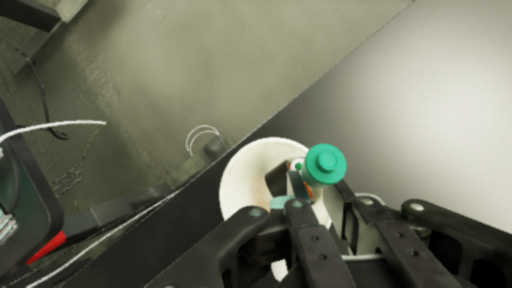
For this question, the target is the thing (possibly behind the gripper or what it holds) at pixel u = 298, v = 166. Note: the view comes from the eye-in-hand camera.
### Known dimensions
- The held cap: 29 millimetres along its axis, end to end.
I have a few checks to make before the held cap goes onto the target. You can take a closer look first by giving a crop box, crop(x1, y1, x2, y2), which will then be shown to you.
crop(270, 130, 370, 230)
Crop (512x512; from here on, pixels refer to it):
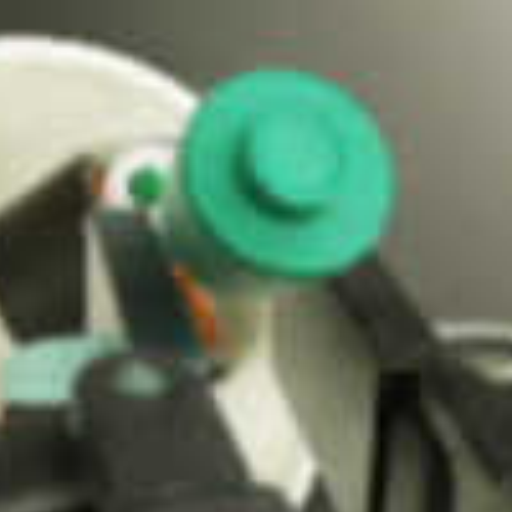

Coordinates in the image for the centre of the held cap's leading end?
[236, 222]

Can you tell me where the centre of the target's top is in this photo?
[145, 185]

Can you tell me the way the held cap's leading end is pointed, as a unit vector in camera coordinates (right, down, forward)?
[0.00, 0.32, 0.95]

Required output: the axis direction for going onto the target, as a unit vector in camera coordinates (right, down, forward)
[0.29, 0.02, 0.96]

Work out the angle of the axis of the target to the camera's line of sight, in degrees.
9 degrees

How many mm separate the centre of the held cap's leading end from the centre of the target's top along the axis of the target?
Can't tell exactly from nearly end-on: roughly 16 to 36 mm. A side view would settle it.

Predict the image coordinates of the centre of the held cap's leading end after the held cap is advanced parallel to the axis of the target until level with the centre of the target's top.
[259, 203]

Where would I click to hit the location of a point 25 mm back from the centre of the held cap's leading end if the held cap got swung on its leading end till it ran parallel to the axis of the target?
[208, 245]

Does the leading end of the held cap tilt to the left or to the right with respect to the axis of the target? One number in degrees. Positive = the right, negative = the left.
-16

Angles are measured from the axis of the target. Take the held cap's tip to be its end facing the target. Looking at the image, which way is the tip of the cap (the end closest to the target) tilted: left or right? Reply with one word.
left

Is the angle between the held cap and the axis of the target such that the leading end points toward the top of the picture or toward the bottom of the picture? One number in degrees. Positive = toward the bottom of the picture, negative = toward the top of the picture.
18

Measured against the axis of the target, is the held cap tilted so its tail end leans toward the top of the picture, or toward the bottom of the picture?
Up

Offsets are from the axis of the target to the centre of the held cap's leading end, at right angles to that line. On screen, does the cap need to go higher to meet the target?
Yes

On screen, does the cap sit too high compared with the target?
No
